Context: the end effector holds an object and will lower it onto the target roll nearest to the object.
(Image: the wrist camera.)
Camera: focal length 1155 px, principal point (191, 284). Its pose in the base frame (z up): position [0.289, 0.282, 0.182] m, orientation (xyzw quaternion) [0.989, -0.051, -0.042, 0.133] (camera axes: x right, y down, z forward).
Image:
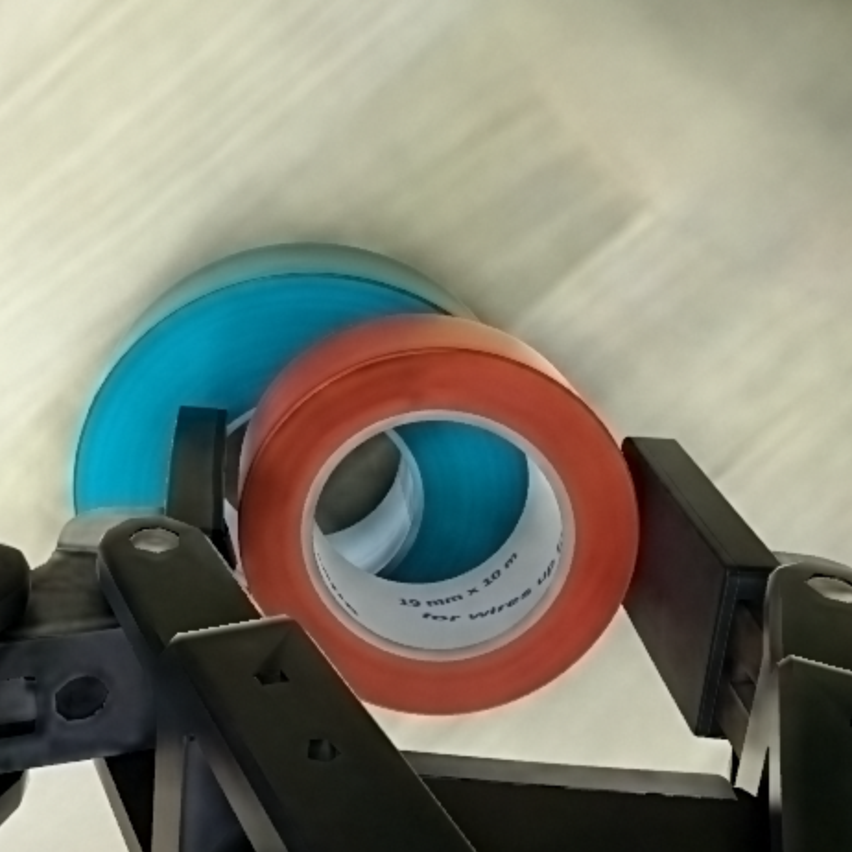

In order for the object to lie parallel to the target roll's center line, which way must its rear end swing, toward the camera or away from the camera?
Away

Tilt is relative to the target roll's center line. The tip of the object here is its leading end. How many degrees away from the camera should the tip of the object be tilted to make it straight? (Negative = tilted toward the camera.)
-3°

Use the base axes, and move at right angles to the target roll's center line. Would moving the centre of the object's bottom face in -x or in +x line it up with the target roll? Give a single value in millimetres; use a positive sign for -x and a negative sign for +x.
16.3

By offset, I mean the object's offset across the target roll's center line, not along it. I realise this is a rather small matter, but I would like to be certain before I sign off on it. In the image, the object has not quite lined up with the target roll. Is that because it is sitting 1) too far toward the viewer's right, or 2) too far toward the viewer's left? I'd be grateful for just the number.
1

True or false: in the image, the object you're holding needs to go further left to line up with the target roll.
True

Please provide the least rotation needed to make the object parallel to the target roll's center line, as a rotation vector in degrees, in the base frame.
[3, -1, 0]

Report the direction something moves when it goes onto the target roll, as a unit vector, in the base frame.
[0.00, 0.00, -1.00]

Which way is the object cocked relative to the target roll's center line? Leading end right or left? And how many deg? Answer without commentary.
1 degree left

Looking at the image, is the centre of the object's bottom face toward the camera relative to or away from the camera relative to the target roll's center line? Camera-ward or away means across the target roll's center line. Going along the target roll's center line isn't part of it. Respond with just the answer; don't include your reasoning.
Toward

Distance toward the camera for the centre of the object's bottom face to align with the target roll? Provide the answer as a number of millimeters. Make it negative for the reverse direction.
-2.1

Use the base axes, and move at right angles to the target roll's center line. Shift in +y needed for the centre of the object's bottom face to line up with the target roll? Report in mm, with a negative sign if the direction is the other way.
-3.3

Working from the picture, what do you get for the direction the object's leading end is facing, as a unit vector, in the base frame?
[-0.02, -0.06, -1.00]
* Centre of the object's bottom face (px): (416, 480)
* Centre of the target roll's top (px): (307, 503)
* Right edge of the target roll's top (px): (551, 469)
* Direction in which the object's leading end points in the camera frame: [0.06, -0.21, 0.98]
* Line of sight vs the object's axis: 23 degrees
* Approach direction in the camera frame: [0.07, -0.27, 0.96]
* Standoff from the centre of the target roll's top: 1.9 mm
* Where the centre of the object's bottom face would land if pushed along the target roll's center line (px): (414, 475)
